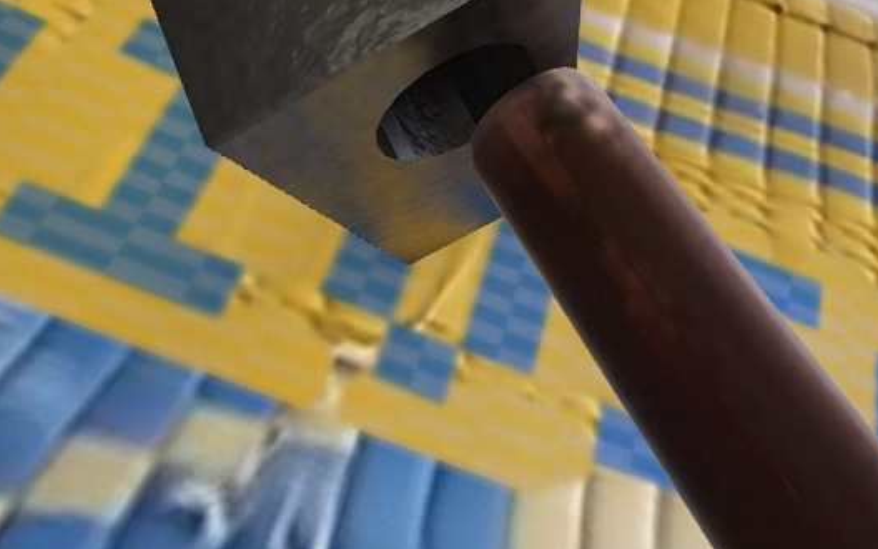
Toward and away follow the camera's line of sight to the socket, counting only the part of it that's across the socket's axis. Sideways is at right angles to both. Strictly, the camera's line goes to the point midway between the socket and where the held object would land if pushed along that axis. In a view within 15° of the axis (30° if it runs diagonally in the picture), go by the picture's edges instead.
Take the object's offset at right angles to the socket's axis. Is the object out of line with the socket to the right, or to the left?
right
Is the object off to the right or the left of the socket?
It's off to the right.
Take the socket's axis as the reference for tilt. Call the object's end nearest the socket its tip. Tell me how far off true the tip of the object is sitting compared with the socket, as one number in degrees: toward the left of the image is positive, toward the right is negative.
4°
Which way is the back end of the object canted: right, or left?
It's canted right.
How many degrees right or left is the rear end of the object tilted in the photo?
4° right.
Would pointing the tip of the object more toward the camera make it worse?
No
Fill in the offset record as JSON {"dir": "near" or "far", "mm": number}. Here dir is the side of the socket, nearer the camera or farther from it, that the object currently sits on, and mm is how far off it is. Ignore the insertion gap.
{"dir": "far", "mm": 8.0}
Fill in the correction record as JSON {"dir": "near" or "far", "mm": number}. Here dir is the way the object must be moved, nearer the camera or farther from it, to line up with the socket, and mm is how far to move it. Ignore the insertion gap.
{"dir": "near", "mm": 8.0}
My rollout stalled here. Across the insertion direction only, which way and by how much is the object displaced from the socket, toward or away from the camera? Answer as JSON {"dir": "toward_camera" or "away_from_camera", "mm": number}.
{"dir": "away_from_camera", "mm": 8.0}
